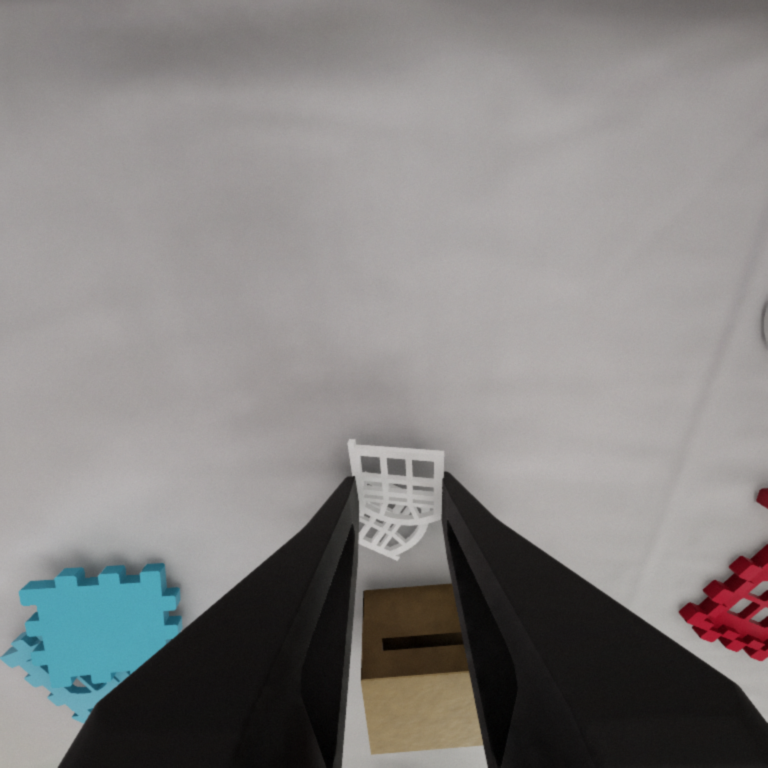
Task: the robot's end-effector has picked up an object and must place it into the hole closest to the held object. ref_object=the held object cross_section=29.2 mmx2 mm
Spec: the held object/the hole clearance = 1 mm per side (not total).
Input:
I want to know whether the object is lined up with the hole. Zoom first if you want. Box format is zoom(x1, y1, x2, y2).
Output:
zoom(170, 320, 560, 710)
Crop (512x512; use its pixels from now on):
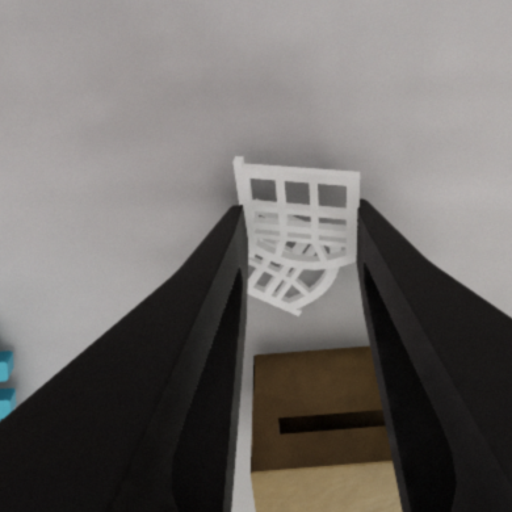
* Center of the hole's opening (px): [336, 421]
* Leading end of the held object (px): [301, 266]
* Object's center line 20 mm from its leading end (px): [298, 210]
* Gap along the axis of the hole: 40.3 mm
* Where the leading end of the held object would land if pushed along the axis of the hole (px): [308, 373]
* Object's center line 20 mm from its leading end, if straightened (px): [297, 202]

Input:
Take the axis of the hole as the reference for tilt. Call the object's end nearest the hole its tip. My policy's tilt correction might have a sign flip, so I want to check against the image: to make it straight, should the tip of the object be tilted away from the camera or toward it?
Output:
The tip should be tilted toward the camera.

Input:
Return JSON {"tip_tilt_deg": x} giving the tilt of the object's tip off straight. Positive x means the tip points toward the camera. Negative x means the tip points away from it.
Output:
{"tip_tilt_deg": -8}

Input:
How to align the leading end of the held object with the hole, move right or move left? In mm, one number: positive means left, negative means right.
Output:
-7.3

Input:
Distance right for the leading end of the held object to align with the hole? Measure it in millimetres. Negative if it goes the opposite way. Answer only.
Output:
+7.3

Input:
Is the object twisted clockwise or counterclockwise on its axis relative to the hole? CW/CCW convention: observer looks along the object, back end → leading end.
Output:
Clockwise

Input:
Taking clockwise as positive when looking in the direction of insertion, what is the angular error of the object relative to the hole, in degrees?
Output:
13°

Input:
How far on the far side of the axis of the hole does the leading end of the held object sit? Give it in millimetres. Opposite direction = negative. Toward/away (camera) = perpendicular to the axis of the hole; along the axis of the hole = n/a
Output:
+13.3

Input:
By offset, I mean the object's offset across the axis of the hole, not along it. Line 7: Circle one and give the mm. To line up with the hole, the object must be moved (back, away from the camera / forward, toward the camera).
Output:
Forward, toward the camera, 13.3 mm

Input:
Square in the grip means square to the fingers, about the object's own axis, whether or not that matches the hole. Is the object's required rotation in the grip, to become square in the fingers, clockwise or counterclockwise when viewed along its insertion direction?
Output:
Counterclockwise

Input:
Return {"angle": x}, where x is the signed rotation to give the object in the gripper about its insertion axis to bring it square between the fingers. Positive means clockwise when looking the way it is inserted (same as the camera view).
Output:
{"angle": -11}
